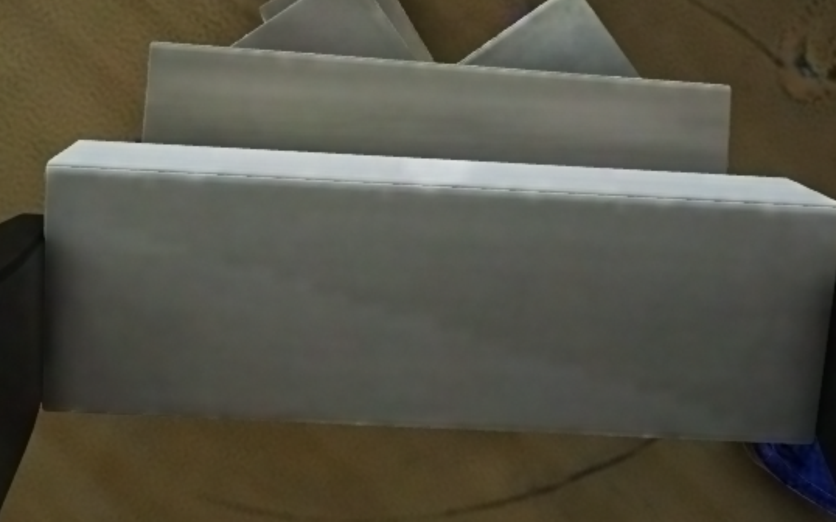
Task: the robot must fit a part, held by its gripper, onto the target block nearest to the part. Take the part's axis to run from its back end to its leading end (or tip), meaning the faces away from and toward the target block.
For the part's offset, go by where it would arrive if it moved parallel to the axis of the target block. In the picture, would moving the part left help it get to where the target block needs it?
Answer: No

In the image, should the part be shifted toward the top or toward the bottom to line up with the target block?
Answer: Toward the top

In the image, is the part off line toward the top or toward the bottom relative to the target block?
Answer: Toward the bottom

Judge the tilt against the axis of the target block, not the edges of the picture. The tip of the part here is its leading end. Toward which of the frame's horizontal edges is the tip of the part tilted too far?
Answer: Toward the top edge

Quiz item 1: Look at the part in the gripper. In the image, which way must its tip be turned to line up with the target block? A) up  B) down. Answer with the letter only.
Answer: B
